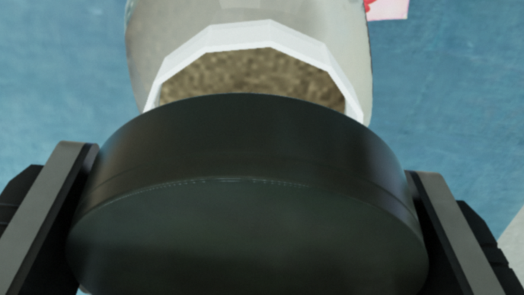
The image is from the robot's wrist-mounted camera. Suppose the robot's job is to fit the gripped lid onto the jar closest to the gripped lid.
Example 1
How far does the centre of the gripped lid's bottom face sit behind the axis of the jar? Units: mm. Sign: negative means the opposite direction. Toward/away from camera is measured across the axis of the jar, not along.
0
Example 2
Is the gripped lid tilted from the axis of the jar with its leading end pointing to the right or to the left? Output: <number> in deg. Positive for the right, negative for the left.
0
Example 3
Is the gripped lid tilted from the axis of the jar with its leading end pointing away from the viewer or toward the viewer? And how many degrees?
toward, 12 deg
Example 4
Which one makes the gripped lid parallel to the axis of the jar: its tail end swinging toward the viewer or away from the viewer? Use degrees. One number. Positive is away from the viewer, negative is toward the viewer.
-12
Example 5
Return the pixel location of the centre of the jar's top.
(249, 147)
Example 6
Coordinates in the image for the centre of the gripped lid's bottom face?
(245, 206)
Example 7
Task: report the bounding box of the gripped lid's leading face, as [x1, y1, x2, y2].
[91, 91, 406, 273]
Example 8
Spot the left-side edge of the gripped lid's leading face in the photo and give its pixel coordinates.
(96, 200)
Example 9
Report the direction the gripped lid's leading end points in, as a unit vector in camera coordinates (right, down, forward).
[0.05, -0.72, 0.69]
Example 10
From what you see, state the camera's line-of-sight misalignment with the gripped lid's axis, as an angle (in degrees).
57 deg
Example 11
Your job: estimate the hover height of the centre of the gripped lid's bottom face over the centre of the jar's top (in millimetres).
22 mm
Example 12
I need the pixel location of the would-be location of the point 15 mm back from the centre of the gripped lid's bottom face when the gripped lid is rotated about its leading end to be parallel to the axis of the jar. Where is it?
(243, 265)
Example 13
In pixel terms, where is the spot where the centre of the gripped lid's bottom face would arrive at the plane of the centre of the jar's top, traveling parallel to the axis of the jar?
(247, 145)
